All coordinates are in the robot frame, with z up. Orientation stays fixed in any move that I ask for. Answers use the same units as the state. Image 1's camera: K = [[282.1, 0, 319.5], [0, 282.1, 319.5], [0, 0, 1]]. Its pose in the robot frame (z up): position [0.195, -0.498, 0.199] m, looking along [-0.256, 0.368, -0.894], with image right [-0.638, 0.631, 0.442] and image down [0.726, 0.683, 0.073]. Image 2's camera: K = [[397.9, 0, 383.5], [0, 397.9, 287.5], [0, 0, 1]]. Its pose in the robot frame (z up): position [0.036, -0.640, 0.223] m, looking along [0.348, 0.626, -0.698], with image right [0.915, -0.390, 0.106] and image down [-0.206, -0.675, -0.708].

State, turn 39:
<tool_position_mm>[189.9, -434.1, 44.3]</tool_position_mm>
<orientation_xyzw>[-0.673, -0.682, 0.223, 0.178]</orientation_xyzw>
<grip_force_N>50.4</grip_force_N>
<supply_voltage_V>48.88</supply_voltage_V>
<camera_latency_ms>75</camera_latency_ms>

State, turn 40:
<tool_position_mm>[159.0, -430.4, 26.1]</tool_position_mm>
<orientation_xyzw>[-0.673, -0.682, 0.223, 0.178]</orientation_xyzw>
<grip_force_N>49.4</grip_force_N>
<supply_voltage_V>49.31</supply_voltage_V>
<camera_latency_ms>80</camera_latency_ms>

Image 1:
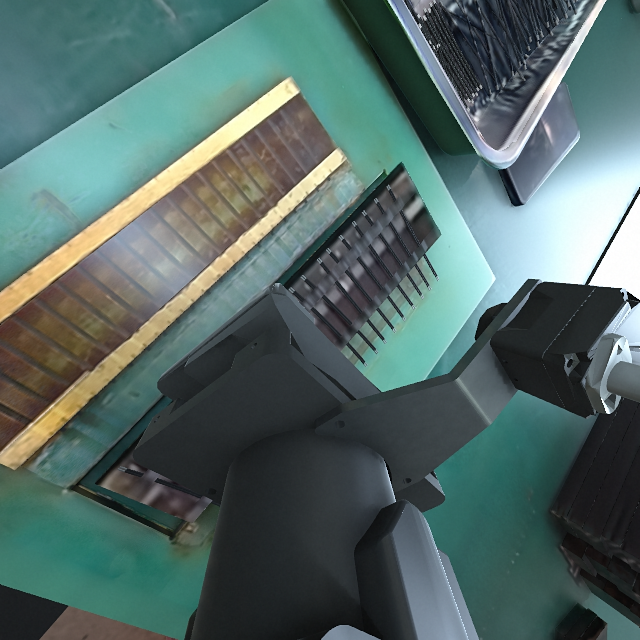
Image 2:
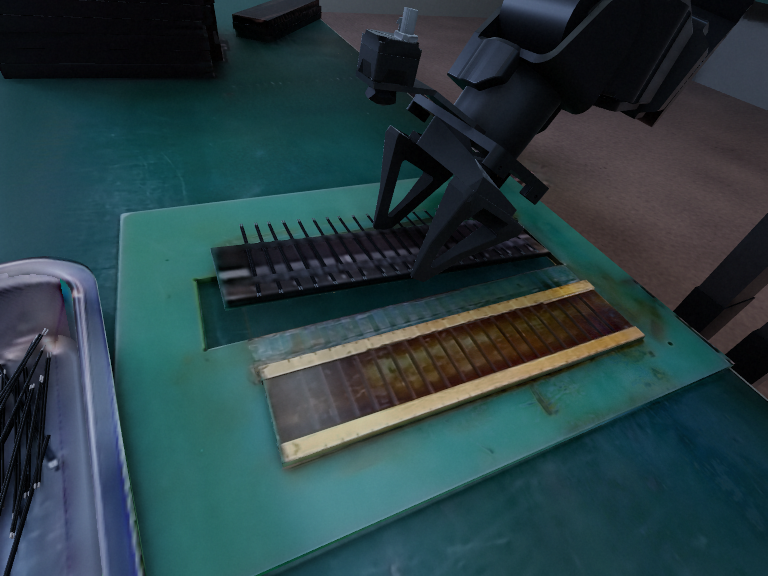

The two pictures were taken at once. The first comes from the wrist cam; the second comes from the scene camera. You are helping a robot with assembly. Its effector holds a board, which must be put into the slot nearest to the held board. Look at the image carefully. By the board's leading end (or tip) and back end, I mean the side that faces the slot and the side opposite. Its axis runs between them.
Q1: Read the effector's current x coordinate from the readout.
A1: 159.0 mm
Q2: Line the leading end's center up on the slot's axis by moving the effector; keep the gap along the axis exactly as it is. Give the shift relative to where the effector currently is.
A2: [-0.5, 0.6, 0.0]
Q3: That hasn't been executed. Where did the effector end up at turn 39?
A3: [189.9, -434.1, 44.3]
